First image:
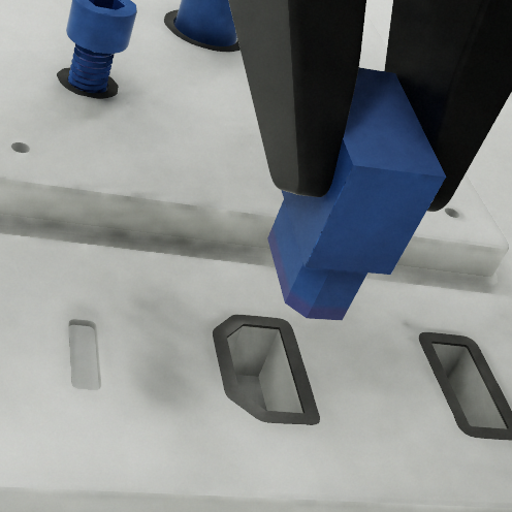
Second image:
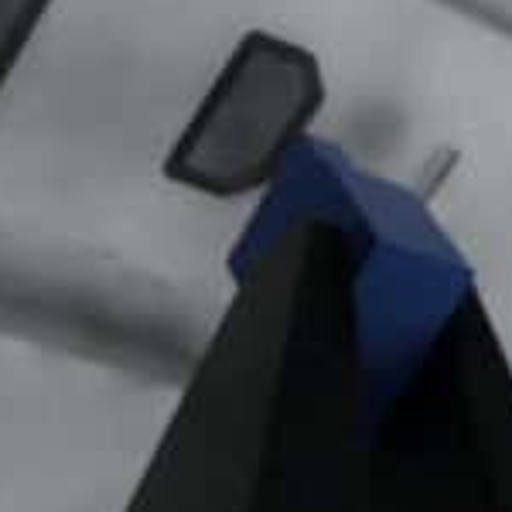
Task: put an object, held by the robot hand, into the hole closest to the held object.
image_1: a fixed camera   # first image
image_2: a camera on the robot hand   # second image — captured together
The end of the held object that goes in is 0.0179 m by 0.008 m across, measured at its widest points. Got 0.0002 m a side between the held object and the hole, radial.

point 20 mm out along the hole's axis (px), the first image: (305, 267)
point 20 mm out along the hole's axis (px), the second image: (288, 210)
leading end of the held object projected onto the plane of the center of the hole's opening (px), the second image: (254, 120)
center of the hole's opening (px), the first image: (262, 366)
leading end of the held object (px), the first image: (301, 272)

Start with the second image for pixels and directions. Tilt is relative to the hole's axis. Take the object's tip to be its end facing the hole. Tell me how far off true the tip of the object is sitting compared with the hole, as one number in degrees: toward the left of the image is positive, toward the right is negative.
5°

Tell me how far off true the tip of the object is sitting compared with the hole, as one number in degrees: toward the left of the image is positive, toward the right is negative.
5°
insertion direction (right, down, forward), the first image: [-0.28, 0.74, 0.61]
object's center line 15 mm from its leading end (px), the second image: (333, 278)
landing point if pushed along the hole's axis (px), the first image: (260, 366)
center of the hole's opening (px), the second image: (251, 120)
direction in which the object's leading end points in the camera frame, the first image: [-0.27, 0.68, 0.68]

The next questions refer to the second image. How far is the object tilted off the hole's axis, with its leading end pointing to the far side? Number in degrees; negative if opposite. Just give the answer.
2

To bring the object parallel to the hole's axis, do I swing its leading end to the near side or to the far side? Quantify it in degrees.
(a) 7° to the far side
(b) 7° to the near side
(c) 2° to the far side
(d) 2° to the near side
d
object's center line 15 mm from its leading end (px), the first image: (339, 191)
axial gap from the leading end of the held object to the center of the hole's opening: 19.3 mm
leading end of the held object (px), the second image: (290, 206)

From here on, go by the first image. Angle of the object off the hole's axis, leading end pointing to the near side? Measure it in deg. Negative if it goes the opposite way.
-5

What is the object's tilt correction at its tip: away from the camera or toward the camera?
The tip needs 5° toward the camera.
